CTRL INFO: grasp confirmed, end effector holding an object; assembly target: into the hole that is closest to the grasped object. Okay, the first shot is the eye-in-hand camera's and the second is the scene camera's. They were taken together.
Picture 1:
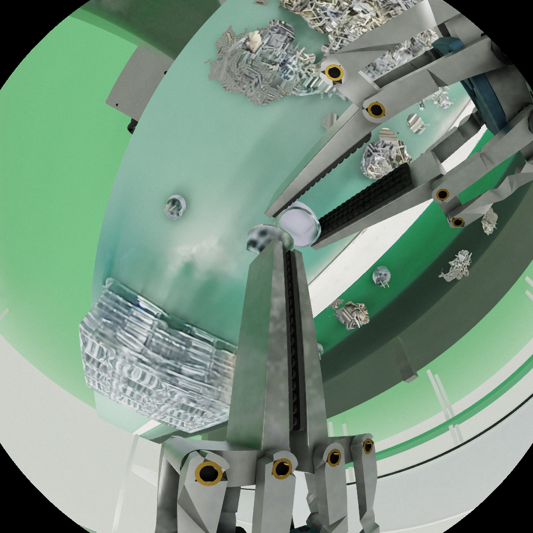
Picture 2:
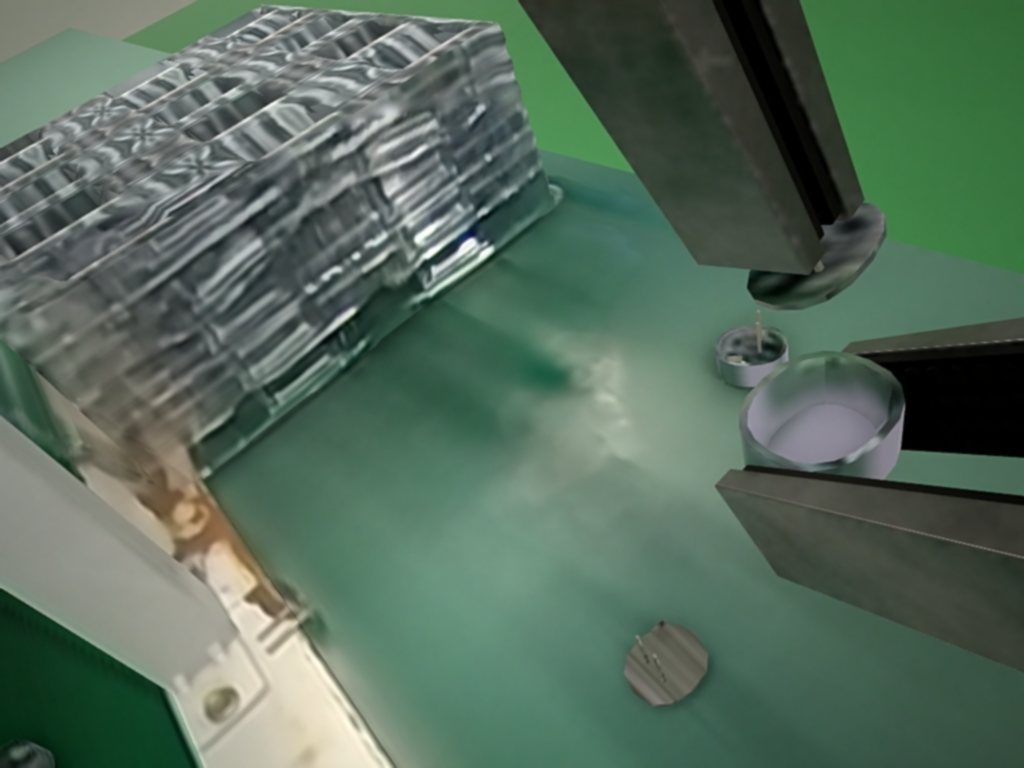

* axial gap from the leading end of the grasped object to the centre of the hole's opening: 19.1 mm
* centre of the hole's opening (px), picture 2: (819, 407)
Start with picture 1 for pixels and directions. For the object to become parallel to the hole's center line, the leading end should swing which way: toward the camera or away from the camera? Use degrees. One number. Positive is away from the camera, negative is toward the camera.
+18
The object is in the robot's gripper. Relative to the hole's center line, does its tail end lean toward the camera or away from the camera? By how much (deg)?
away, 18°
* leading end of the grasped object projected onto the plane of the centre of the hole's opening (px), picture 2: (816, 340)
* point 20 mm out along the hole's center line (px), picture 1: (303, 243)
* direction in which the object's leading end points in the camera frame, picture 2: [0.58, 0.63, 0.52]
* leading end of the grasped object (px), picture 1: (270, 241)
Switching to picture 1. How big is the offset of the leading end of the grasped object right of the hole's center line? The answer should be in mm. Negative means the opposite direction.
-16.0
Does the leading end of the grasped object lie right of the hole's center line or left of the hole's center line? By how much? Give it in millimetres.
left, 16.0 mm
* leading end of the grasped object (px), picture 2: (815, 257)
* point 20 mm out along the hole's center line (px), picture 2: (818, 320)
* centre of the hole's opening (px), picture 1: (298, 228)
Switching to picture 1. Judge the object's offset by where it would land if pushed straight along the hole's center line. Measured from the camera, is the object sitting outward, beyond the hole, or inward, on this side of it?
Inward
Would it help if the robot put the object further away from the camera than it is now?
Yes
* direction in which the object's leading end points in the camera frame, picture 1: [0.02, -0.78, 0.63]
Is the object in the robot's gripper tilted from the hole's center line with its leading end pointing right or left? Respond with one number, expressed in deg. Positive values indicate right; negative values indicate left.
+3
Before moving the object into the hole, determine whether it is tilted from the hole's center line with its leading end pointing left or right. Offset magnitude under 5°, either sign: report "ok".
ok
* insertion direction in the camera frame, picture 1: [0.02, -0.53, 0.85]
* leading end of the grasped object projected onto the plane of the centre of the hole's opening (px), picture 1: (270, 226)
